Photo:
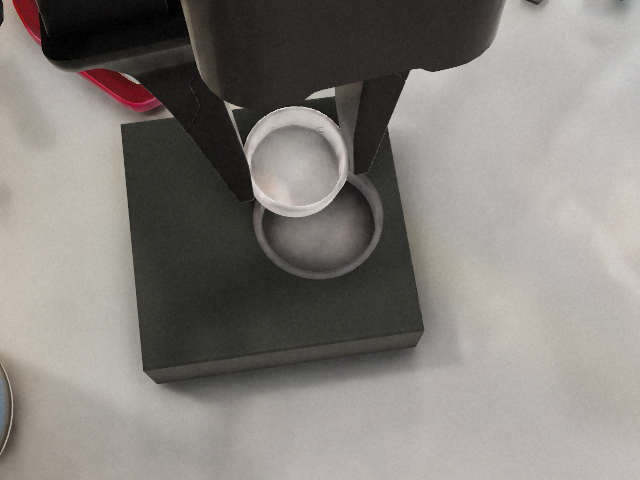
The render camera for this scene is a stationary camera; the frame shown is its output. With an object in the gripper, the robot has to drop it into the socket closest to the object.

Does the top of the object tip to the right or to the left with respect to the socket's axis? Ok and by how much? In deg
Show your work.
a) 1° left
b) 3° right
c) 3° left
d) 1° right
Leading end at (294, 169)
10 mm back along its center line: (296, 161)
If it were straight, that would be at (293, 156)
The difference has a component of 2.0 px to the right
At about 3.73 px/mm, that's 2.0 / 3.73 = 0.5 mm
Its top leans asin(0.5 / 10) = 3° that way, so its leading end points to the left
Answer: b
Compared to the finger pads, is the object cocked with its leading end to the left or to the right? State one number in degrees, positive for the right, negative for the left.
1
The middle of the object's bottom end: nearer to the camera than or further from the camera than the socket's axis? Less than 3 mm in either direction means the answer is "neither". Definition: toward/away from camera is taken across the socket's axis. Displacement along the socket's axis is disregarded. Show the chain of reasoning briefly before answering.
Leading end at (294, 169), socket at (318, 216)
Gap along the axis ≈ 6.9 mm
Pushed straight in, it lands at (295, 178)
Its miss has a component of 38.7 px further from the camera
Scale that way ≈ 3.32 px/mm
Offset = 38.7 / 3.32 = 11.7 mm
Answer: further
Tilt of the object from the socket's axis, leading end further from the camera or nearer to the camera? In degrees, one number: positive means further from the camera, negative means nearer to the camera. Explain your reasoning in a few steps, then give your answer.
Leading end at (294, 169)
10 mm back along its center line: (296, 161)
If it were straight, that would be at (293, 156)
The difference has a component of 5.8 px nearer to the camera
At about 3.47 px/mm, that's 5.8 / 3.47 = 1.7 mm
Its top leans asin(1.7 / 10) = 10° that way, so its leading end points further from the camera
Answer: 10
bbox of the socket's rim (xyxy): [260, 162, 376, 272]
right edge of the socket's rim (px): (376, 214)
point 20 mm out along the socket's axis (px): (318, 192)
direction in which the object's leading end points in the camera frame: [-0.06, 0.13, 0.99]
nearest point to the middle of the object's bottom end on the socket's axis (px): (318, 208)
